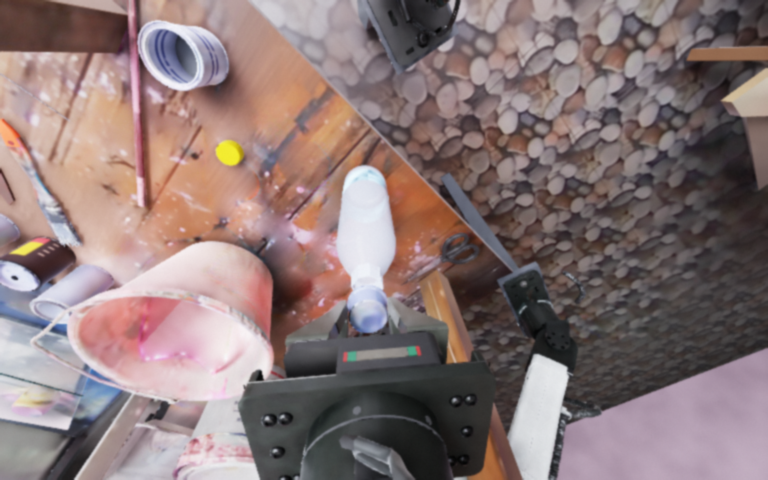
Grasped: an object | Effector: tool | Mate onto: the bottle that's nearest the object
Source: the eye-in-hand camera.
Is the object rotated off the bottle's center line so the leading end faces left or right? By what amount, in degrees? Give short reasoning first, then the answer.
Leading end at (367, 302)
20 mm back along its center line: (368, 317)
If it were straight, that would be at (368, 322)
The difference has a component of 0.4 px right
At about 1.32 px/mm, that's 0.4 / 1.32 = 0.3 mm
Its rear end leans asin(0.3 / 20) = 1° that way, so its leading end points left
=> 1 degree left
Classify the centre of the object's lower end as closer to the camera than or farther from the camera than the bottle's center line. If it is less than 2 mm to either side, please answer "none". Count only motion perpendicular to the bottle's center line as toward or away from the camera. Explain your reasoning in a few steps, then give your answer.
Leading end at (367, 302), bottle at (367, 287)
Gap along the axis ≈ 12.4 mm
Pushed straight on, it lands at (367, 291)
Its miss has a component of 4.9 px farther from the camera
Scale that way ≈ 0.85 px/mm
Offset = 4.9 / 0.85 = 5.8 mm
=> farther
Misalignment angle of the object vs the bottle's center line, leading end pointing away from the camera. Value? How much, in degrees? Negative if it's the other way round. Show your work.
Leading end at (367, 302)
20 mm back along its center line: (368, 317)
If it were straight, that would be at (368, 322)
The difference has a component of 4.3 px closer to the camera
At about 0.88 px/mm, that's 4.3 / 0.88 = 4.9 mm
Its rear end leans asin(4.9 / 20) = 14° that way, so its leading end points farther from the camera
=> 14
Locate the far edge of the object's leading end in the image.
(368, 319)
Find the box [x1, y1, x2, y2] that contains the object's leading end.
[347, 285, 387, 319]
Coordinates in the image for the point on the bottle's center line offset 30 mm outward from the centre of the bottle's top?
(367, 314)
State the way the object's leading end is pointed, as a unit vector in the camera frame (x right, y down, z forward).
[-0.08, -0.34, 0.94]
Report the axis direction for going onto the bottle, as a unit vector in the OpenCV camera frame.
[-0.07, -0.56, 0.83]
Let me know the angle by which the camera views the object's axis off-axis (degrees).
33
